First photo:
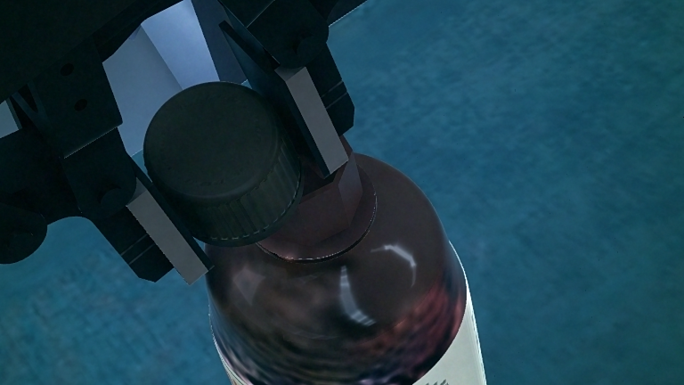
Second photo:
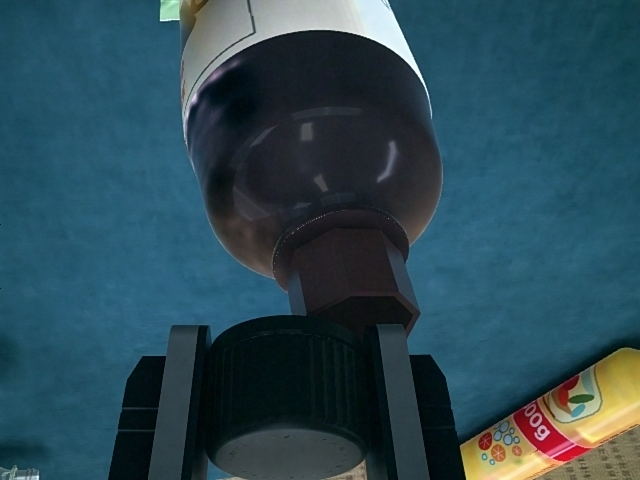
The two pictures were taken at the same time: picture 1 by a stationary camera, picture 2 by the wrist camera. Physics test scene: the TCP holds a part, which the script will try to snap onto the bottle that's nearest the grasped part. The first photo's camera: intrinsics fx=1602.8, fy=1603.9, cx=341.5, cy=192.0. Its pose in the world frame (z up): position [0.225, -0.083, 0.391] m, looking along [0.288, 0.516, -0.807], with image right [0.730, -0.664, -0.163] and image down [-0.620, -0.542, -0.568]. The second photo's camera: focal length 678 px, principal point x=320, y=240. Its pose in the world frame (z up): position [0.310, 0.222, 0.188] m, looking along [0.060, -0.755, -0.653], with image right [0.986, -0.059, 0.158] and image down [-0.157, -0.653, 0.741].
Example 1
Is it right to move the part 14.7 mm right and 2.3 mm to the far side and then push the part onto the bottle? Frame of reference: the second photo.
No. Tilt the part's back end 7° right and 4° to the near side, pivoting on its leading end. Then make that move, and slide it straight on.
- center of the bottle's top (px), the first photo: x=295, y=157
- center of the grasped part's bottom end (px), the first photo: x=235, y=184
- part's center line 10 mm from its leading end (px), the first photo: x=222, y=162
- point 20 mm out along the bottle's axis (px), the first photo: x=277, y=101
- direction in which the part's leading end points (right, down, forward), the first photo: [0.20, 0.45, 0.87]
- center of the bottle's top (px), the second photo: x=358, y=328
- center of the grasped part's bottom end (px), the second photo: x=287, y=356
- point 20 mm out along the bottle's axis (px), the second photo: x=380, y=420
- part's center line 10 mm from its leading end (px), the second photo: x=288, y=405
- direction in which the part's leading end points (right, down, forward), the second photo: [-0.04, -0.80, 0.60]
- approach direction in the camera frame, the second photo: [-0.16, -0.74, 0.65]
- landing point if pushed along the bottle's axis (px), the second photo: x=284, y=336
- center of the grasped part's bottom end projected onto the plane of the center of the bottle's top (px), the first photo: x=239, y=195
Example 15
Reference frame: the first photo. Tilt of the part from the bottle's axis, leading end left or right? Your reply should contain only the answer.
right
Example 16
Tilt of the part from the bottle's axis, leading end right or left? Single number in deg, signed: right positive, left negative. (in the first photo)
5
